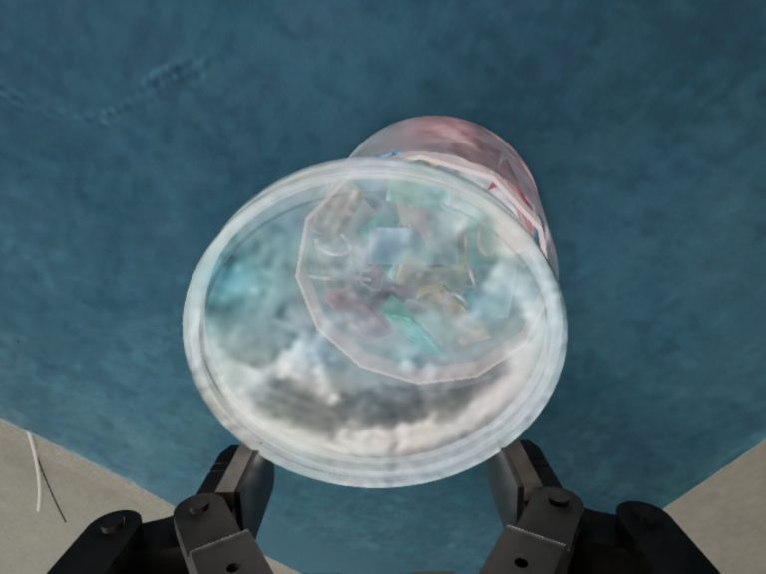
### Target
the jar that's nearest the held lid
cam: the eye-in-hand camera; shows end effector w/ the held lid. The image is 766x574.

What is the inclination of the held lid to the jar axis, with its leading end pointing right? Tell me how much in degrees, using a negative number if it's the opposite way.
-9

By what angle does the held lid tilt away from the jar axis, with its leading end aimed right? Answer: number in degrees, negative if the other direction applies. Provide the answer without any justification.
-9

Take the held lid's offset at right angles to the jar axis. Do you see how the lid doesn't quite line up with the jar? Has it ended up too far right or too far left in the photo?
It's ended up too far left.

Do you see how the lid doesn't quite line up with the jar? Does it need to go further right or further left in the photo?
It needs to go further right.

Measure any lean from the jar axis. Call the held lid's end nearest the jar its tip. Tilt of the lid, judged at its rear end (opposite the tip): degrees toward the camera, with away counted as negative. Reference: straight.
2°

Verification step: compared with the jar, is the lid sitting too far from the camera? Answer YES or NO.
NO

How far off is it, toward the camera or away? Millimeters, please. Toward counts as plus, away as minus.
+5 mm
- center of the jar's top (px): (418, 283)
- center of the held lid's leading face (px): (375, 333)
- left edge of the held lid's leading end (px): (196, 300)
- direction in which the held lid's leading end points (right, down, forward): [0.01, -0.48, 0.88]
